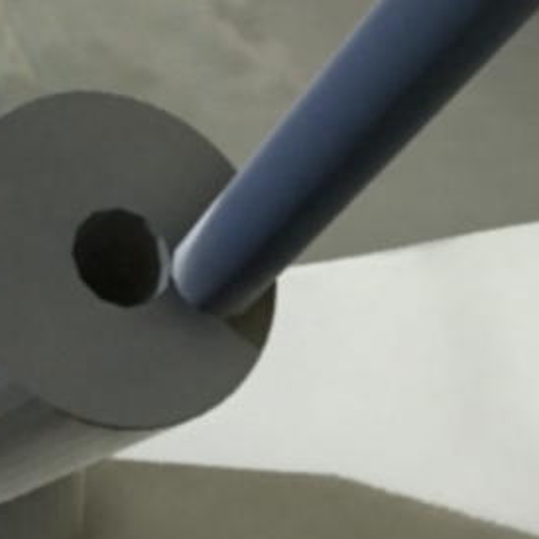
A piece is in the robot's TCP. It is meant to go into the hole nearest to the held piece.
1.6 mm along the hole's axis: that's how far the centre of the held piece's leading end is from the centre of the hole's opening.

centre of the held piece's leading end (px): (212, 279)
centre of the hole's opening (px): (122, 257)
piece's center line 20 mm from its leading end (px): (292, 189)
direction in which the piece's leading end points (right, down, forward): [-0.52, 0.27, 0.81]
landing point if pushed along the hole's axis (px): (205, 283)
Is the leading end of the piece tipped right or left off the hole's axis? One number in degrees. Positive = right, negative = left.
5
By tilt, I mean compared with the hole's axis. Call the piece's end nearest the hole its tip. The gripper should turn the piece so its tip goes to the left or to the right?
So the tip goes to the left.
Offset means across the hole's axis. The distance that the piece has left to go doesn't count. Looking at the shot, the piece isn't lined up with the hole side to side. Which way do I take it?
Left
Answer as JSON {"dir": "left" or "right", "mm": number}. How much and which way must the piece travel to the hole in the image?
{"dir": "left", "mm": 8}
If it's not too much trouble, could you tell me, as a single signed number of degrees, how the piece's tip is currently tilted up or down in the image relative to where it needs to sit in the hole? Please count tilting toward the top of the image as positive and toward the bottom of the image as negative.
-7°
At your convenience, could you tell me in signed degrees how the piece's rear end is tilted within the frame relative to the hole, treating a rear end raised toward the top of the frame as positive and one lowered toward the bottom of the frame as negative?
+7°
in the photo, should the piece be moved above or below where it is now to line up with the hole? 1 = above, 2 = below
1
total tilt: 9 degrees
